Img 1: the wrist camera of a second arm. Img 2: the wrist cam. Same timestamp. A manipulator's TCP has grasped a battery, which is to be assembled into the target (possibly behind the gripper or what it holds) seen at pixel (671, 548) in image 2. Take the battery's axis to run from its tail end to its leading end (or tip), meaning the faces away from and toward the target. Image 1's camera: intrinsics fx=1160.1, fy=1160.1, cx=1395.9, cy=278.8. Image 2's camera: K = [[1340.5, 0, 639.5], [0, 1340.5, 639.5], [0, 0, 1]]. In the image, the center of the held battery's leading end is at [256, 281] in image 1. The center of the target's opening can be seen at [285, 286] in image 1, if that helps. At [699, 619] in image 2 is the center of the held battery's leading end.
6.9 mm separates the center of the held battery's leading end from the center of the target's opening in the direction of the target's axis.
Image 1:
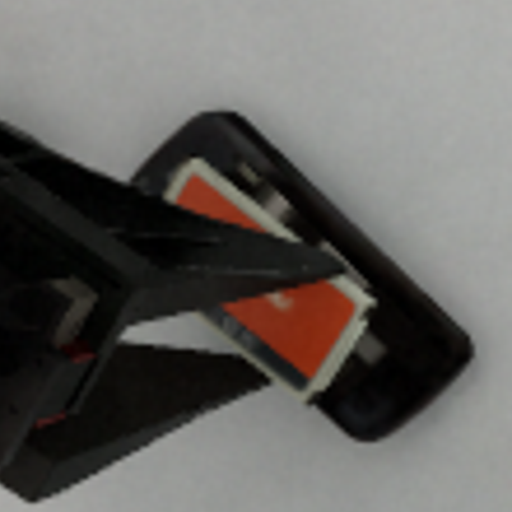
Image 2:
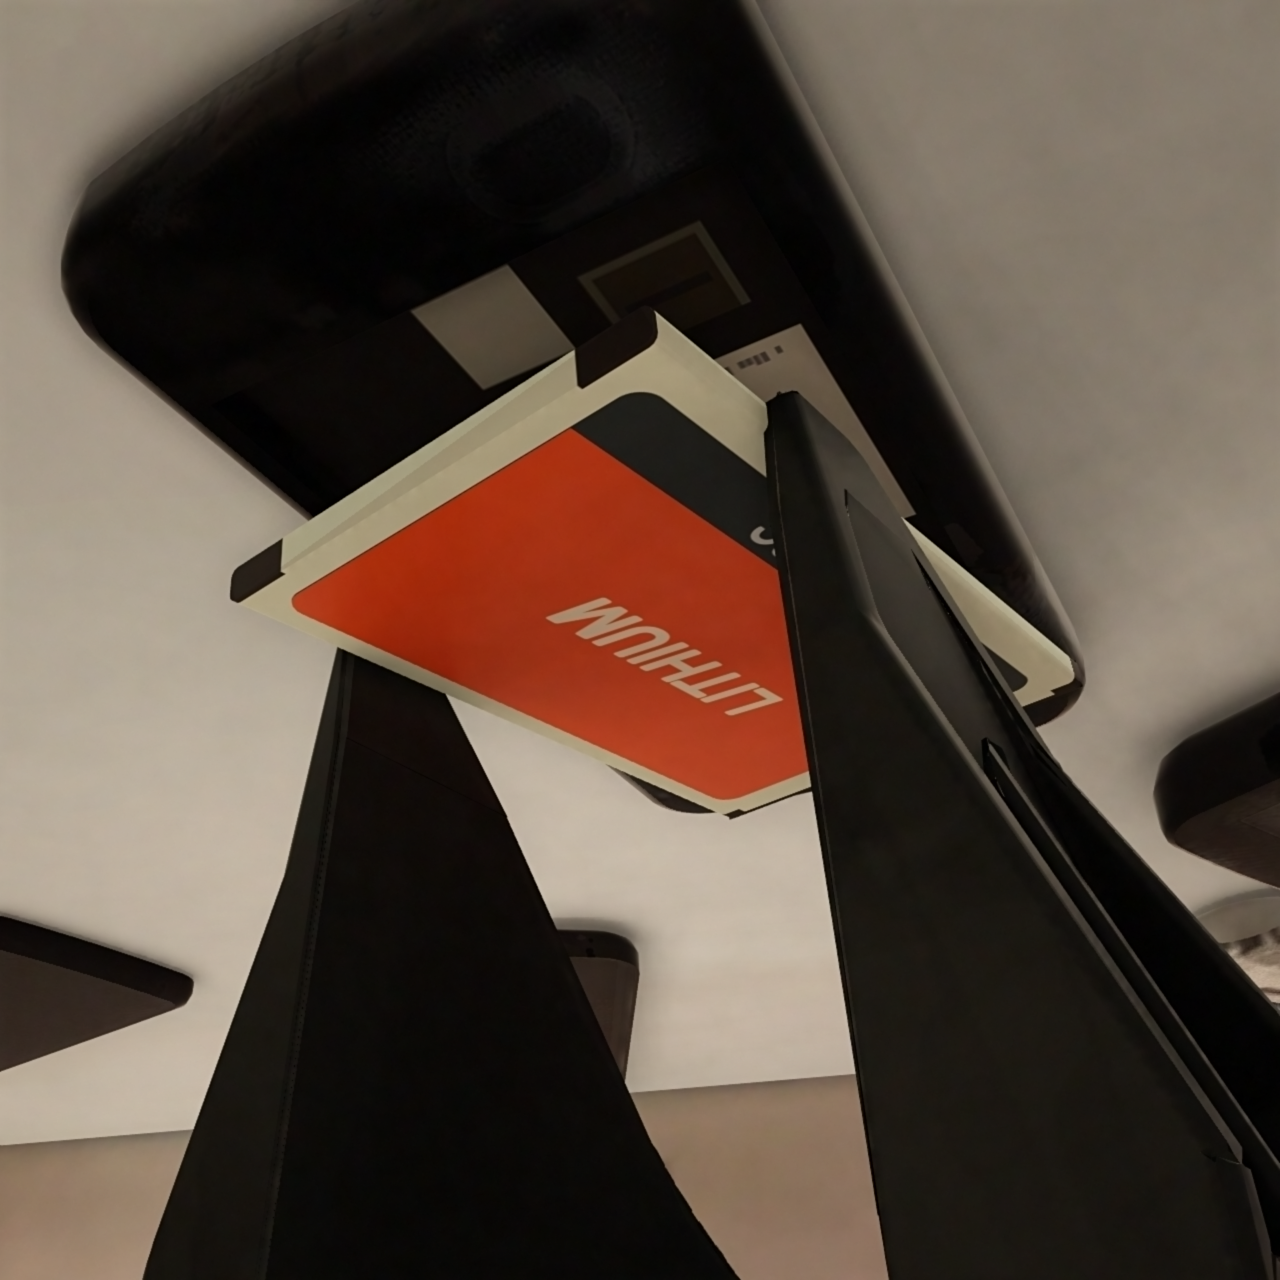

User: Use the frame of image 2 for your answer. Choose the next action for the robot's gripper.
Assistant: Tilt the battery's tail end 3° left and 4° to the near side, pivoting on its leading end. Turn it 10° clockwise, as seen from its tail end. Move the battery 2.7 mm left and 4.8 mm to the near side. Then guide it straight in.

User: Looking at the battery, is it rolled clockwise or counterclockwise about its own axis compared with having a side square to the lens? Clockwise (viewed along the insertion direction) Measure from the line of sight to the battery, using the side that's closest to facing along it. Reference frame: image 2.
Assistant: counterclockwise
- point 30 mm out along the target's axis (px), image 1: [208, 307]
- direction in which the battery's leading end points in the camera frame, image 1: [0.10, -0.20, 0.98]
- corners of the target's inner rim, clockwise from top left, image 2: [204, 404], [728, 151], [1023, 657], [638, 770]
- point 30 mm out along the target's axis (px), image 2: [683, 779]
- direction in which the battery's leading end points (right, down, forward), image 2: [-0.08, -0.86, 0.50]
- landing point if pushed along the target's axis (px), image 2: [696, 571]
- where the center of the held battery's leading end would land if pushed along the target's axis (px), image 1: [274, 276]

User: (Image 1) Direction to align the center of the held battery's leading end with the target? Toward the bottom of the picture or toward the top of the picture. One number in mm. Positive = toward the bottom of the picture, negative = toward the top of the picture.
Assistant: +4.8

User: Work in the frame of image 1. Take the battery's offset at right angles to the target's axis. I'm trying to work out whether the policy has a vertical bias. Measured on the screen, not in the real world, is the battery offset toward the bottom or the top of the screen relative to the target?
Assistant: Top
